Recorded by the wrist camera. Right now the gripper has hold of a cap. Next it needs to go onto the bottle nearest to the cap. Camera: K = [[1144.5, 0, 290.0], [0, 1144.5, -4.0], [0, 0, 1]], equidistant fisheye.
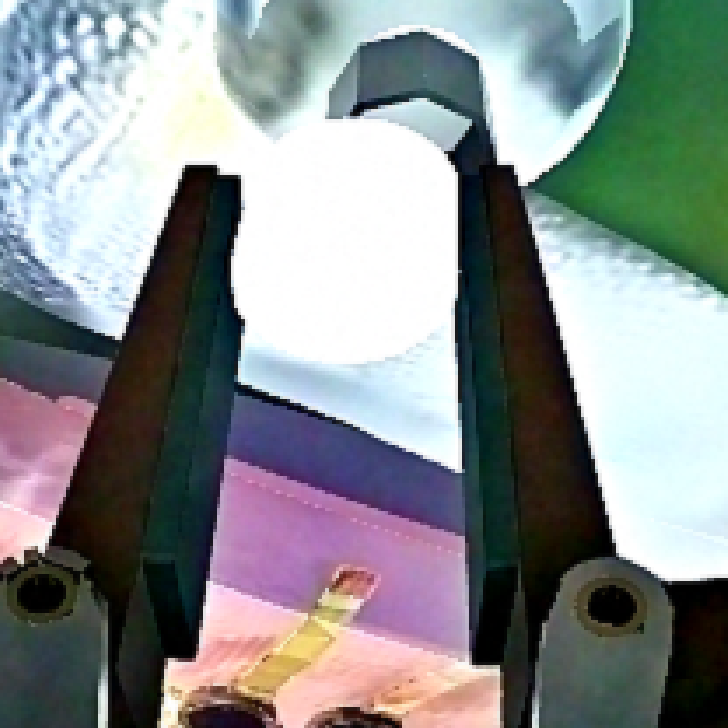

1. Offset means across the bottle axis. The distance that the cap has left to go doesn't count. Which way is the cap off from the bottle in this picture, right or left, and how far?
Left, 7.6 mm

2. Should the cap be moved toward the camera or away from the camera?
toward the camera

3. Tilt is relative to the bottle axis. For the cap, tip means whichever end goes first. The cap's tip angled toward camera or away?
toward

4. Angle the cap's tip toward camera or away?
away
